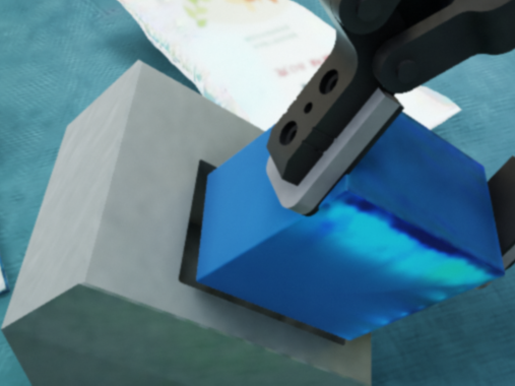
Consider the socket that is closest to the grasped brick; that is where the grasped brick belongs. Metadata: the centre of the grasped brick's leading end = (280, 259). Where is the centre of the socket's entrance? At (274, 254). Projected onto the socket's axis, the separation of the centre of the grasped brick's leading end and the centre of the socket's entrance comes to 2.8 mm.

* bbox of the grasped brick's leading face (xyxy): [194, 174, 350, 341]
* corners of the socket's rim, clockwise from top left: (199, 158), (348, 233), (345, 346), (177, 281)
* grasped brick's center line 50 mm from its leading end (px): (393, 196)
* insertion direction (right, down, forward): [-0.66, 0.40, 0.64]
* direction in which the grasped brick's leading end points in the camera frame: [-0.66, 0.46, 0.59]
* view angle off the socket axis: 45 degrees
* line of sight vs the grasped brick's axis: 48 degrees
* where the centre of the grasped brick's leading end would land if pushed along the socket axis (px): (274, 262)

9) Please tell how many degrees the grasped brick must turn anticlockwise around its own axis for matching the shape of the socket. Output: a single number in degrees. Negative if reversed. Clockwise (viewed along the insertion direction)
0

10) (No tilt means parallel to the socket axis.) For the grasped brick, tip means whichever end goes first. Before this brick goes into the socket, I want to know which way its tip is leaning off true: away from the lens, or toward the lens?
Toward the lens

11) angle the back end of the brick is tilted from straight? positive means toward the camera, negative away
-2°

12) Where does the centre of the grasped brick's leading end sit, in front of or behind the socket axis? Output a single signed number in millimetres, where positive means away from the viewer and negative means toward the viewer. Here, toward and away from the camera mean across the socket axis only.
-1.2

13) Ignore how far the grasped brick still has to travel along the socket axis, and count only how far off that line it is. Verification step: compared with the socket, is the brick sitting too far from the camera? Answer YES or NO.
NO

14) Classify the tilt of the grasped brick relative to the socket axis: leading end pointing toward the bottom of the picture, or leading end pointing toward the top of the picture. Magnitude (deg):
down, 3 degrees

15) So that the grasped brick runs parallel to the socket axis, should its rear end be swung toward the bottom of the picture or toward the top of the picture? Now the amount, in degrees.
down, 3 degrees
